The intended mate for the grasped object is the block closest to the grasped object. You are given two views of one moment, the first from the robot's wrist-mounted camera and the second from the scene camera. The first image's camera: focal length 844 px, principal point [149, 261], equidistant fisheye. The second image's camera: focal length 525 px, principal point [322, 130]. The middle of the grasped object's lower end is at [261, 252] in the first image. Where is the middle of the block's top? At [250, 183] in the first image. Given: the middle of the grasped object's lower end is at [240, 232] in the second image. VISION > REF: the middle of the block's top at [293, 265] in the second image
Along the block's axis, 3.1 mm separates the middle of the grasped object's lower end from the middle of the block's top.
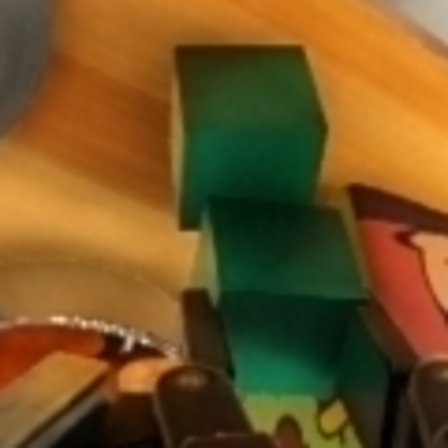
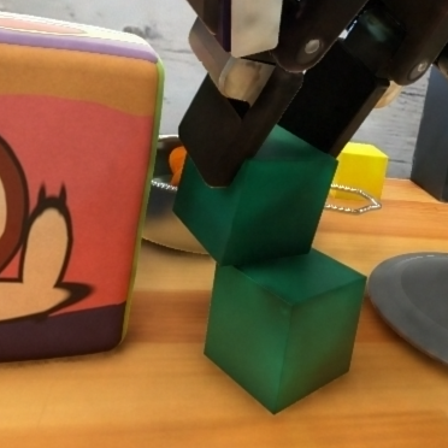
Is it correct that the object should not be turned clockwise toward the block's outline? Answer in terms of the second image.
Yes
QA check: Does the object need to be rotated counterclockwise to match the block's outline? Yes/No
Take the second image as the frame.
Yes
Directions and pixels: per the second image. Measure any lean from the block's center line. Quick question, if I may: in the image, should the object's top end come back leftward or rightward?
It should come back 7.0° leftward.
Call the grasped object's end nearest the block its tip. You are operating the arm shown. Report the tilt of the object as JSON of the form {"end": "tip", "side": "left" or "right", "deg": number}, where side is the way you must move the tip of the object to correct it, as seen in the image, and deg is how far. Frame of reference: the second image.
{"end": "tip", "side": "right", "deg": 7.0}
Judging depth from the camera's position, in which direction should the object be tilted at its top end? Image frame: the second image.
Away from the camera's position
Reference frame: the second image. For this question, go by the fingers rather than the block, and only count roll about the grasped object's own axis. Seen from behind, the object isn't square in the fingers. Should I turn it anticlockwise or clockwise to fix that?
anticlockwise
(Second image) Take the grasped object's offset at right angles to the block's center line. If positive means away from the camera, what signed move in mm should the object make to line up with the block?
-10.3 mm
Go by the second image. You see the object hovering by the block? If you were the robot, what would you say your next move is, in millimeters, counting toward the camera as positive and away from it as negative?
+10.3 mm
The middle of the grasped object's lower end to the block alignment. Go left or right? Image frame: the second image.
Right
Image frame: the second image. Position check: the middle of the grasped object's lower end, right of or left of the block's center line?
Left
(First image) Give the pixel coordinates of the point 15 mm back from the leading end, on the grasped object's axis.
[270, 299]
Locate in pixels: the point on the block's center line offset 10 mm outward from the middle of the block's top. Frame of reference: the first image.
[256, 218]
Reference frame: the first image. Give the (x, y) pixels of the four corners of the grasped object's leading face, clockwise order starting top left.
[206, 194], [341, 206], [308, 304], [185, 295]
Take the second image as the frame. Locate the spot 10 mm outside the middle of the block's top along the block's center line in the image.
[298, 230]
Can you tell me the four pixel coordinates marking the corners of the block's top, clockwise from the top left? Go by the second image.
[215, 255], [293, 236], [368, 276], [292, 305]
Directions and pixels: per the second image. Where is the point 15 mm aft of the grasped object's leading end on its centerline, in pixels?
[253, 185]
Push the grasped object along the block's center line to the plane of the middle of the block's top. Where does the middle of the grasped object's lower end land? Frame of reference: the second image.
[238, 242]
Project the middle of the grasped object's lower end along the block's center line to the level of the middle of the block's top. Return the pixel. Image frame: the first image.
[259, 242]
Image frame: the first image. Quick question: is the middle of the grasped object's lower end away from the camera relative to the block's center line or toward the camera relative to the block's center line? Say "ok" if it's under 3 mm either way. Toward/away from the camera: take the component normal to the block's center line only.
Away
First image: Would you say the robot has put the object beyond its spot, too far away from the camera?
Yes
